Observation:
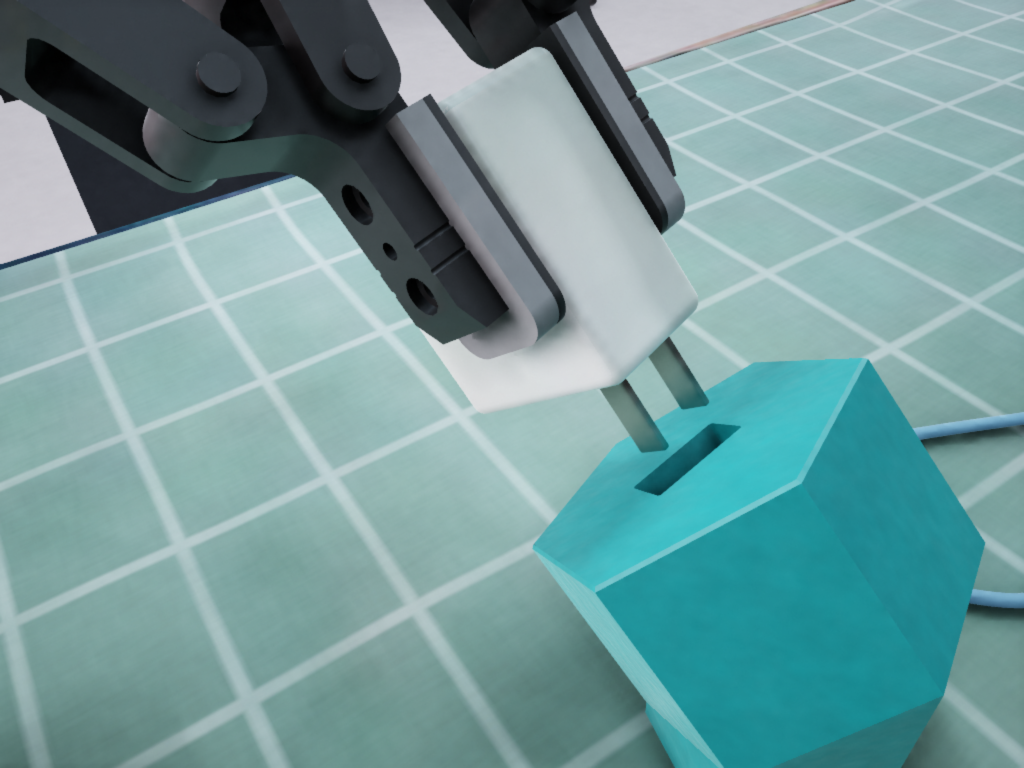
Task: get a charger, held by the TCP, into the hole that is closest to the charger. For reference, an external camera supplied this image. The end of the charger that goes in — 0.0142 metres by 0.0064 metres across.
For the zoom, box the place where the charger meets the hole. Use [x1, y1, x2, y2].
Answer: [410, 150, 790, 530]
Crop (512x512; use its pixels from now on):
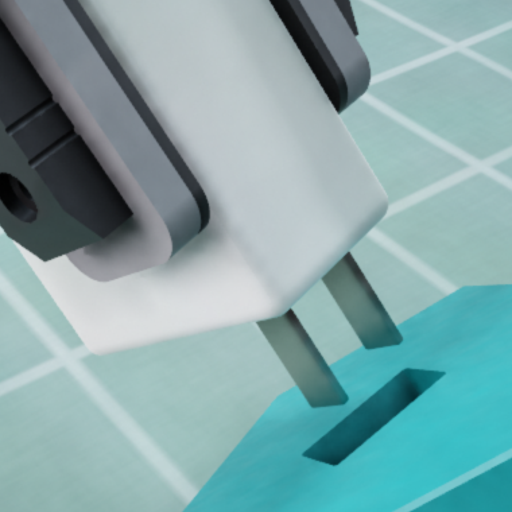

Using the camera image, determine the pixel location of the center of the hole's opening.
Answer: (372, 414)

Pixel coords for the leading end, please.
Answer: (358, 374)

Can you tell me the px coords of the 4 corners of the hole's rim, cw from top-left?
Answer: (300, 455), (405, 367), (447, 372), (335, 466)

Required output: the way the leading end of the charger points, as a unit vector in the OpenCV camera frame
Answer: [0.55, 0.81, 0.21]

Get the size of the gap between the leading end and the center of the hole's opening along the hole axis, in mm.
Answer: 5.1 mm

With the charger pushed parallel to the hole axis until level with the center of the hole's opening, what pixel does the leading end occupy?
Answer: (380, 405)

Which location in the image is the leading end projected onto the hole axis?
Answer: (350, 383)

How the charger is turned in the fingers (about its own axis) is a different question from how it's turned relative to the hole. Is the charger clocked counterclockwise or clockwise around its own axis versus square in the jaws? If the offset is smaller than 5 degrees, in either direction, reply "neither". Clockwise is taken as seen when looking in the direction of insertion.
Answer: neither

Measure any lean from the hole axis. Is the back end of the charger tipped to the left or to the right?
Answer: right

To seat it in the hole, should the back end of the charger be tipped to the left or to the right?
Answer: left

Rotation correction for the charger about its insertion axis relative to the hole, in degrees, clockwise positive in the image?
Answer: +19

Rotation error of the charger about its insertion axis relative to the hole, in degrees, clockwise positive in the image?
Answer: -19

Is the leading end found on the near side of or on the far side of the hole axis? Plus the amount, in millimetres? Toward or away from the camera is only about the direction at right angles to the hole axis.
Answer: Far side, 1.1 mm

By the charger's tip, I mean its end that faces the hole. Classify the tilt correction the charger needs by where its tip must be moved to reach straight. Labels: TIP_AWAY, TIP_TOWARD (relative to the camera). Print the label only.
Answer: TIP_TOWARD

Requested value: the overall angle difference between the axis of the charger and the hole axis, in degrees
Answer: 4 degrees
